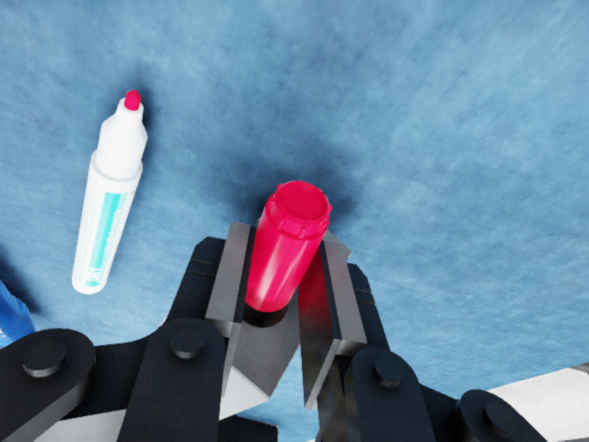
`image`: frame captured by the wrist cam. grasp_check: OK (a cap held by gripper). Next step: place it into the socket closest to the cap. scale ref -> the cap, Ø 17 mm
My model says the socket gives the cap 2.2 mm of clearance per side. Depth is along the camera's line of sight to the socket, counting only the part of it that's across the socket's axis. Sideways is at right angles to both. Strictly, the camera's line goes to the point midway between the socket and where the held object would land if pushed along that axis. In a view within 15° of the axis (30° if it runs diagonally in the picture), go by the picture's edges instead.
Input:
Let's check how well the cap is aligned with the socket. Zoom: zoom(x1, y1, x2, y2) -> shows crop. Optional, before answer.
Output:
zoom(190, 130, 460, 400)
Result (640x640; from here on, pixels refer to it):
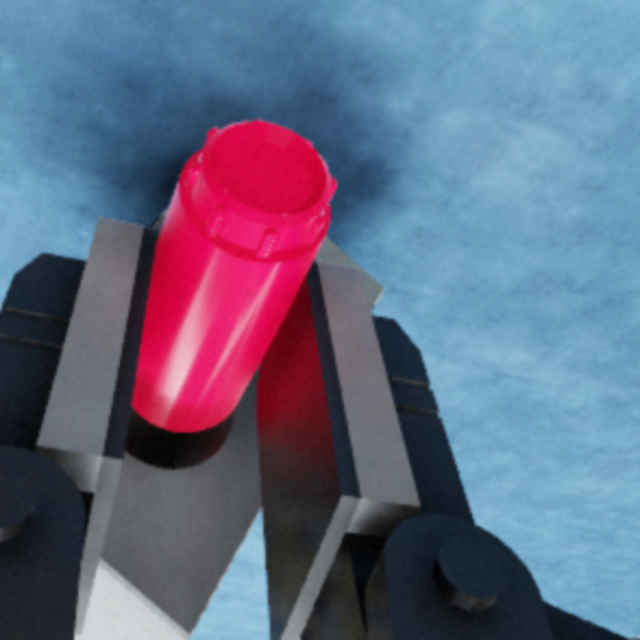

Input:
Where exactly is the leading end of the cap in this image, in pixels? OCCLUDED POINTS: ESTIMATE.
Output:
(180, 375)

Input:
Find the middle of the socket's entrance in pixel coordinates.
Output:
(165, 391)

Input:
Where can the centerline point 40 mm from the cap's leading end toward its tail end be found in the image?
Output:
(259, 190)

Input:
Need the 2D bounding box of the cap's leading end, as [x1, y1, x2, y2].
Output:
[118, 320, 241, 434]

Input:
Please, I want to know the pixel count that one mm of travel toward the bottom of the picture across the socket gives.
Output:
7.4

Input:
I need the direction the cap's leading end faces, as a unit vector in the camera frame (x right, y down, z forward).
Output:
[-0.26, 0.60, 0.76]

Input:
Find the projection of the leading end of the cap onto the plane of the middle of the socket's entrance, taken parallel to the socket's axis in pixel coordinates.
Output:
(172, 382)

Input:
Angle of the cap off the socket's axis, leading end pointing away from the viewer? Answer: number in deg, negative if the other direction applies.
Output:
7.8

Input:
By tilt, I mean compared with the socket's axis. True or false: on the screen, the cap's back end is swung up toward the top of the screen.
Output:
True

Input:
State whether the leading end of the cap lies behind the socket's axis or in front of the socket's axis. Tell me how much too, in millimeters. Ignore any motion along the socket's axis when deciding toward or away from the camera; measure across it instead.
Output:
Behind, 1.8 mm
